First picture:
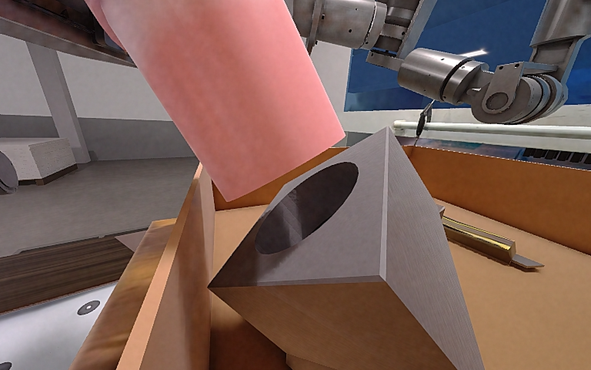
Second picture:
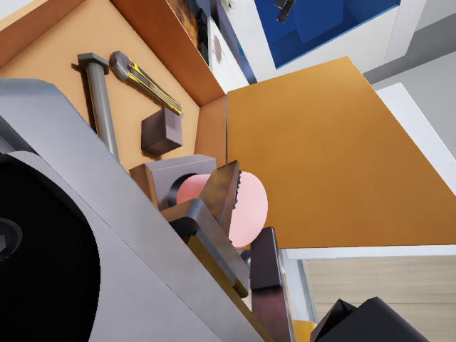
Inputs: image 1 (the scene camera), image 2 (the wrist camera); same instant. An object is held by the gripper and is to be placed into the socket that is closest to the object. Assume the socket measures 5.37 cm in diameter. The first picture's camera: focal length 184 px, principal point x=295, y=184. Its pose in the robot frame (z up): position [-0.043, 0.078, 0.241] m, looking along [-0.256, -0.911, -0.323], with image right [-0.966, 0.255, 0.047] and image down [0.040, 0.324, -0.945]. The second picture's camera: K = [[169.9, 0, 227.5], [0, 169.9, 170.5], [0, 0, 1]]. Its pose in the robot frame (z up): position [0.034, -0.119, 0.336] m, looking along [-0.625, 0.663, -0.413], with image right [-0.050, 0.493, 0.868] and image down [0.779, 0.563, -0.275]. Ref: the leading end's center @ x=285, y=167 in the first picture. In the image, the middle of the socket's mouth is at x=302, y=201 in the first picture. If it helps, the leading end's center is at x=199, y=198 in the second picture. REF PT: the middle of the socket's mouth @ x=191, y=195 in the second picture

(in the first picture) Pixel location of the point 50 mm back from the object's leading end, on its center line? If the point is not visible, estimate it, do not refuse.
x=217, y=45

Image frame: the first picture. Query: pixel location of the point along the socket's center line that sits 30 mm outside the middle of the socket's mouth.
x=255, y=146

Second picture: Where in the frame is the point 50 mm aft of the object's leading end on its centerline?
x=225, y=205

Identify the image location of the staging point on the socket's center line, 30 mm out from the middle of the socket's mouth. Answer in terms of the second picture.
x=201, y=204

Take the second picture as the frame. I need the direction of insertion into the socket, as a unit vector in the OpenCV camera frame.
[-0.53, -0.19, 0.82]

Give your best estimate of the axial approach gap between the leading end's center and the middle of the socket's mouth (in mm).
16.4 mm

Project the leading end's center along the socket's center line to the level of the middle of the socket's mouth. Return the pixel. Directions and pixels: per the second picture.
x=194, y=193

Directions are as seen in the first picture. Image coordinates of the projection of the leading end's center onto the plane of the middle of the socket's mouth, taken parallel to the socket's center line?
x=309, y=196

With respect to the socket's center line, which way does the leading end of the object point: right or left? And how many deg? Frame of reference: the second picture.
Left, 4.4 degrees

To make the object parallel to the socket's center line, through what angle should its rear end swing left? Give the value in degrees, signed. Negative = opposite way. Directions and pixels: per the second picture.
4.4

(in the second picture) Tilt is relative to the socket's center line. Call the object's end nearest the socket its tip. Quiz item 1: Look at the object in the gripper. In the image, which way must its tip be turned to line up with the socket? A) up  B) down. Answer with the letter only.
A

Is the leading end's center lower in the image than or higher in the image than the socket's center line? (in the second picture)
Higher
